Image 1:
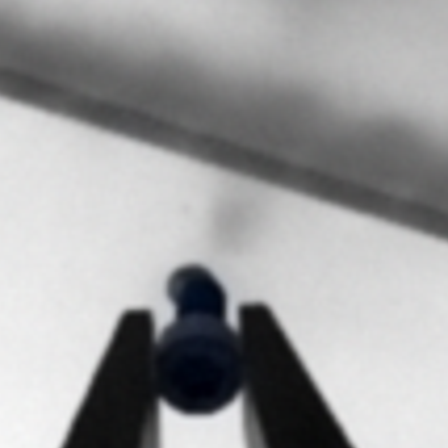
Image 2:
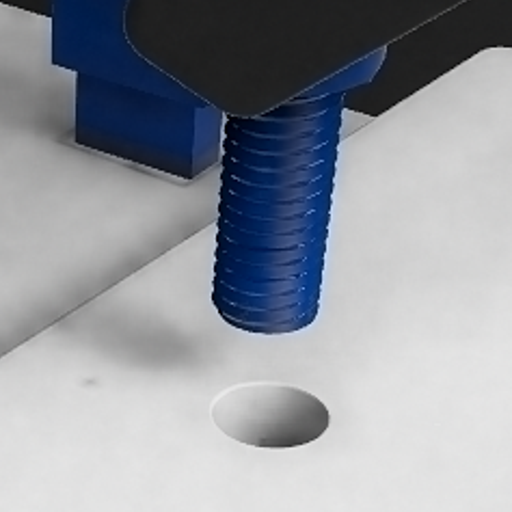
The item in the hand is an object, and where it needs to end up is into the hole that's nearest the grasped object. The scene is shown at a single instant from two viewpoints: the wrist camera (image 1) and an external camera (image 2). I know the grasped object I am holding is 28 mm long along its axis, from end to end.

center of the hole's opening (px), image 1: [192, 288]
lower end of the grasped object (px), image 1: [202, 298]
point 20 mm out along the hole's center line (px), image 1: [191, 337]
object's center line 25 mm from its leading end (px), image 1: [198, 366]
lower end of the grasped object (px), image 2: [264, 306]
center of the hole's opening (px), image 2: [270, 413]
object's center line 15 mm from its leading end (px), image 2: [282, 128]
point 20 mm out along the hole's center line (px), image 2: [297, 186]
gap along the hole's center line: 9 mm
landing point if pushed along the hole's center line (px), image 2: [254, 397]
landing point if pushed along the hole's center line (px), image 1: [202, 279]
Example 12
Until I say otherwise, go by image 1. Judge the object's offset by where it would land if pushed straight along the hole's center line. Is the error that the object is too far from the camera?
No
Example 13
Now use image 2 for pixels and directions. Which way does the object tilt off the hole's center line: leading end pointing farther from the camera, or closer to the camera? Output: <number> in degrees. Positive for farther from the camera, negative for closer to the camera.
1.1
